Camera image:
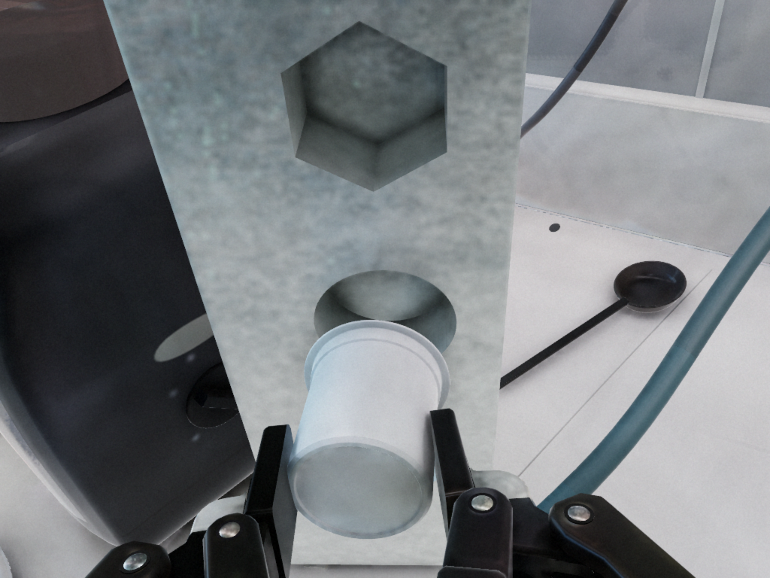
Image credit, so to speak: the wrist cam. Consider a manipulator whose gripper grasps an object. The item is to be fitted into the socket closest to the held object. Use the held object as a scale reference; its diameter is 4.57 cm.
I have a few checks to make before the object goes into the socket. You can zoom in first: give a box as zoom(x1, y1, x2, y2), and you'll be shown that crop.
zoom(160, 168, 570, 578)
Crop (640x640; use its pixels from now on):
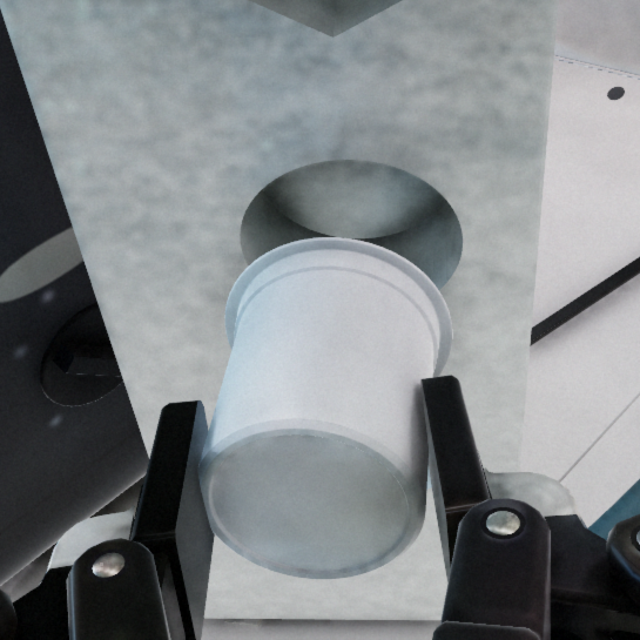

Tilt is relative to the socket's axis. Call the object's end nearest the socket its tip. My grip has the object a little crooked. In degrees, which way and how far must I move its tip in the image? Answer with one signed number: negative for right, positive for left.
4°

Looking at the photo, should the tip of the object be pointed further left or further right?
It should be pointed further left.

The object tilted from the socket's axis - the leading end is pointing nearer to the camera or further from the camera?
further

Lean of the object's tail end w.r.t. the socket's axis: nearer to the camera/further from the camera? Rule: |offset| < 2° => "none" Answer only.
nearer

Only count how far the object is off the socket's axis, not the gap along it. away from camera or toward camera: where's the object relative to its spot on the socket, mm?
away from camera, 6 mm

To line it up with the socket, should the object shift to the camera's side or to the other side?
the camera's side

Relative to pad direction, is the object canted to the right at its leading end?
yes
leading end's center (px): [338, 327]
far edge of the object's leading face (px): [332, 409]
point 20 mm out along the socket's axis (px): [347, 317]
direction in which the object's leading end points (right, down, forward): [0.10, -0.53, 0.84]
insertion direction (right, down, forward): [0.04, -0.67, 0.74]
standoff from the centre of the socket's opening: 17 mm
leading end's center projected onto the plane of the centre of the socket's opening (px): [342, 265]
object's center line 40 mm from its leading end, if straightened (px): [327, 505]
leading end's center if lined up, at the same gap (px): [347, 306]
